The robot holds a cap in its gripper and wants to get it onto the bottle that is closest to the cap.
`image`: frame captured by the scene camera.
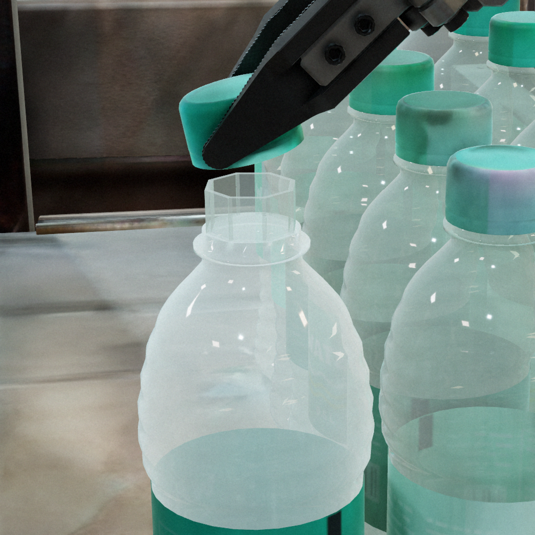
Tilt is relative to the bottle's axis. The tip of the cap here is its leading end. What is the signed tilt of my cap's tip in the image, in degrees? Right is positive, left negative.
12°
